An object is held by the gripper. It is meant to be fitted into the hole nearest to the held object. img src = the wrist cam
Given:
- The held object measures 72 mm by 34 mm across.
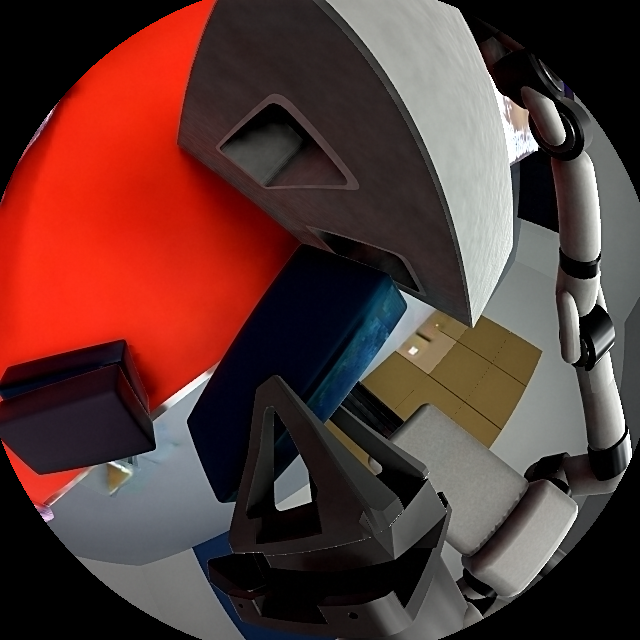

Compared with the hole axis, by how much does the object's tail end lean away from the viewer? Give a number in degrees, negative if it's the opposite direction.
-3
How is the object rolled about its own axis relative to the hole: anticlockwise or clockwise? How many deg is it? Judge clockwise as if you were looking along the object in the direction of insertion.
clockwise, 1 degree
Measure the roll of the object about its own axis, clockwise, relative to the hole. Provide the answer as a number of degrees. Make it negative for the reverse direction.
1
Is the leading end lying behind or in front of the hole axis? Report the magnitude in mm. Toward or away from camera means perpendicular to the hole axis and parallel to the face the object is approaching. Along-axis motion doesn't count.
Unclear from this view: probably between 8 mm in front and 2 mm behind. I'd look again from closer, or from another side.
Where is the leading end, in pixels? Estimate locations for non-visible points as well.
(351, 269)
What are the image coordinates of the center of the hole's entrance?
(360, 255)
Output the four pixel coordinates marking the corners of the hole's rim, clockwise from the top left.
(308, 227), (399, 256), (421, 293), (338, 256)
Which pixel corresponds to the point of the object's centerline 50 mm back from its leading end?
(301, 340)
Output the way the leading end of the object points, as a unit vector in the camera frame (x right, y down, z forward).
[0.57, -0.82, -0.01]
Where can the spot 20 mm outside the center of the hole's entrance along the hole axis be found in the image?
(341, 283)
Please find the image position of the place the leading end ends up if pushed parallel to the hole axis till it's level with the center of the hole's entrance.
(361, 256)
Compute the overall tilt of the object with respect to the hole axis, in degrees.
3 degrees
